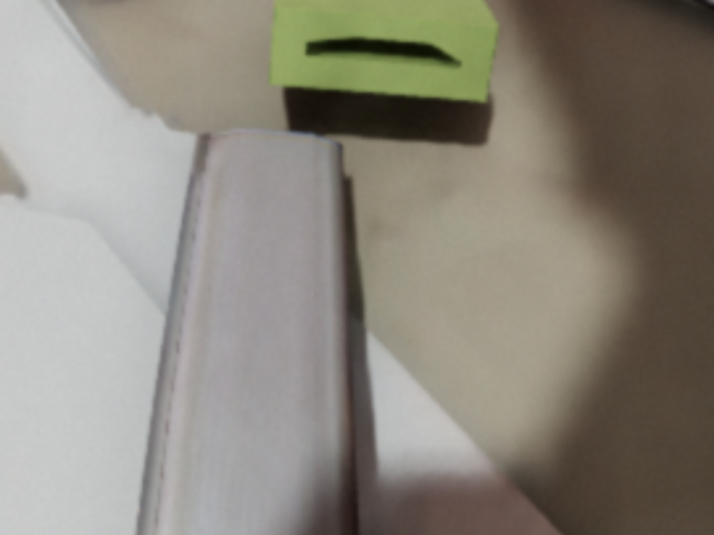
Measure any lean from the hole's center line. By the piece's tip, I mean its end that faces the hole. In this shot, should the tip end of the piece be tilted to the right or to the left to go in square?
It should be tilted to the left.
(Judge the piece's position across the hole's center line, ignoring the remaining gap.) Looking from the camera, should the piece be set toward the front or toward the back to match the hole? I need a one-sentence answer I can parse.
It should be set toward the front.
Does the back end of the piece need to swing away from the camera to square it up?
No
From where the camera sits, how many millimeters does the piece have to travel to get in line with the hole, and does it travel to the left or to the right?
25 mm, to the right
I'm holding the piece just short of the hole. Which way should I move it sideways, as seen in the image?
Right.
